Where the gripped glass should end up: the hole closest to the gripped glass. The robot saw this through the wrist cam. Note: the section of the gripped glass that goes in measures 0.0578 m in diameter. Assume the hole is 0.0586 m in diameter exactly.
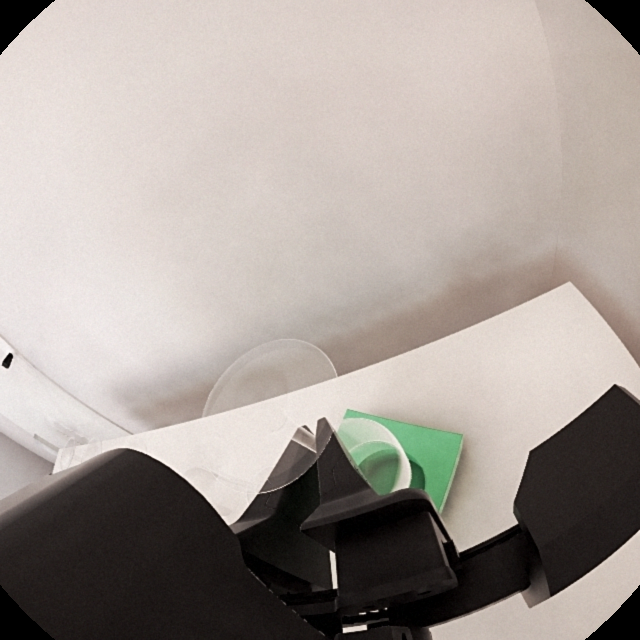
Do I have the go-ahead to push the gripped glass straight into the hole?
No. Shift the gripped glass 4.3 mm right and 3.0 mm down in the image. Then slide it straight in.
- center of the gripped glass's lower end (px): (373, 476)
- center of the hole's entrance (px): (387, 484)
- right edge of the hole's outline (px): (424, 477)
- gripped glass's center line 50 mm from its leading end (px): (349, 463)
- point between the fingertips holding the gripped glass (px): (316, 429)
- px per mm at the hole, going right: 1.3
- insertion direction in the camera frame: [0.41, 0.62, 0.66]
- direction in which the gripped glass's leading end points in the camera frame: [0.43, 0.61, 0.67]
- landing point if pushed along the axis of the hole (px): (381, 481)
